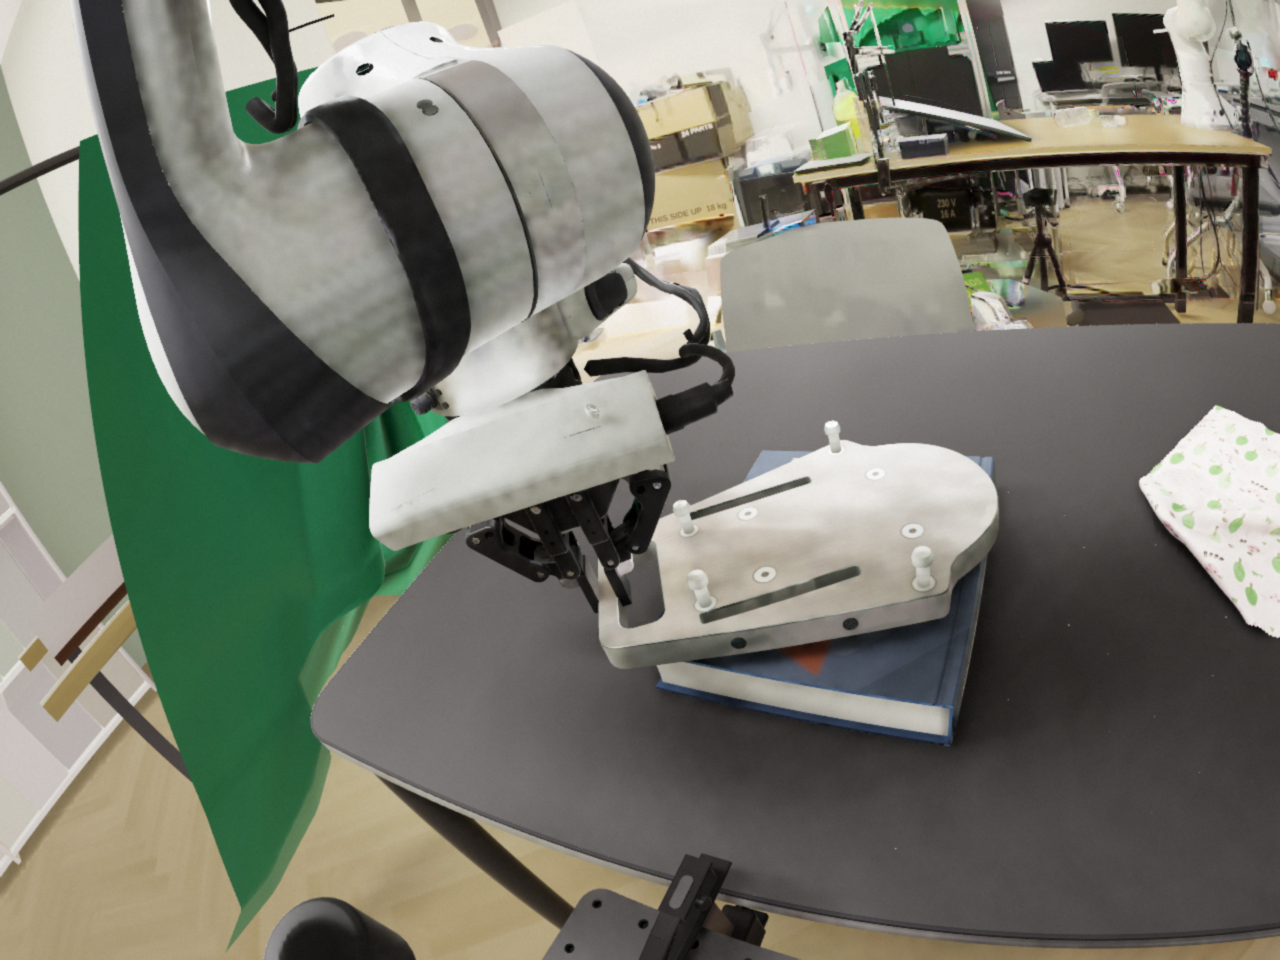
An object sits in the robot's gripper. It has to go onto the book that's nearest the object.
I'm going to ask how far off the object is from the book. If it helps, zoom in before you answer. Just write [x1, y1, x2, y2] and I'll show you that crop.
[510, 210, 1150, 850]
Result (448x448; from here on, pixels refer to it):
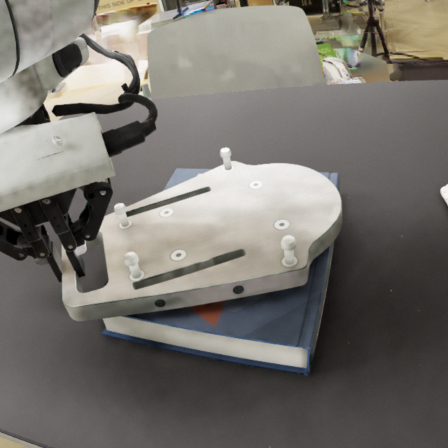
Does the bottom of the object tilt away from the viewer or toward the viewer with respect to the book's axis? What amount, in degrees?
1 degree toward
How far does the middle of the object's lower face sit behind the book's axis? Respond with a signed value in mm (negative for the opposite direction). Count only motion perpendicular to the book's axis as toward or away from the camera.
-16.7
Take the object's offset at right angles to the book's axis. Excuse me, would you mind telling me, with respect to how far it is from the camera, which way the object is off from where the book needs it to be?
Too near the camera
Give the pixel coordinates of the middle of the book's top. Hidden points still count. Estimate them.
(218, 234)
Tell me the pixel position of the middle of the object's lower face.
(205, 241)
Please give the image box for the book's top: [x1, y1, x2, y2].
[88, 168, 319, 343]
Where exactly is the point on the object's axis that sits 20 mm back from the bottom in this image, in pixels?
(202, 225)
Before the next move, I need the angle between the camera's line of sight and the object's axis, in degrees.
50
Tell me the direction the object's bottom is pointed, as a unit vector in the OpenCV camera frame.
[0.31, 0.81, 0.49]
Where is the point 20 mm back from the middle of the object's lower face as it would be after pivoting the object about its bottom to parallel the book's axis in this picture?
(202, 225)
